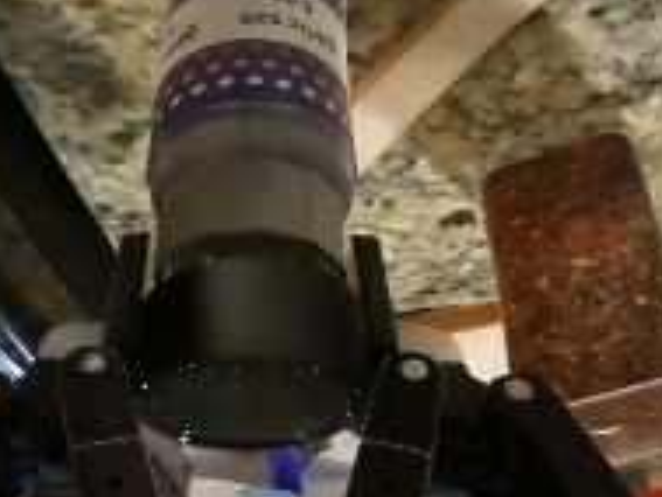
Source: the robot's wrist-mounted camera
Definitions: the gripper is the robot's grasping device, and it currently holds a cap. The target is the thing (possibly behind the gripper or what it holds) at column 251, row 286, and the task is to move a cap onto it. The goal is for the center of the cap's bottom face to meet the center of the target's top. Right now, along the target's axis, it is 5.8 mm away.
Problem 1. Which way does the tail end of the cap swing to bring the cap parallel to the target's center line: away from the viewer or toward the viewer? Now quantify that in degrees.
Toward, 2°

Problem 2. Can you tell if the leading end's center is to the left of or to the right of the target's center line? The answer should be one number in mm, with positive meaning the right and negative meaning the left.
1

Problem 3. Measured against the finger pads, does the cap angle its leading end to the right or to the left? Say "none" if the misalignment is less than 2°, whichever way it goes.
none
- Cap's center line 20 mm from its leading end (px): (251, 407)
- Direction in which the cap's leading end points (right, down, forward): [0.03, -0.83, 0.56]
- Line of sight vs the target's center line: 57°
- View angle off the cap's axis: 60°
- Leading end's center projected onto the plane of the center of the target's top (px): (253, 291)
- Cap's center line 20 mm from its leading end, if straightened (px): (250, 406)
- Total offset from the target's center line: 2 mm
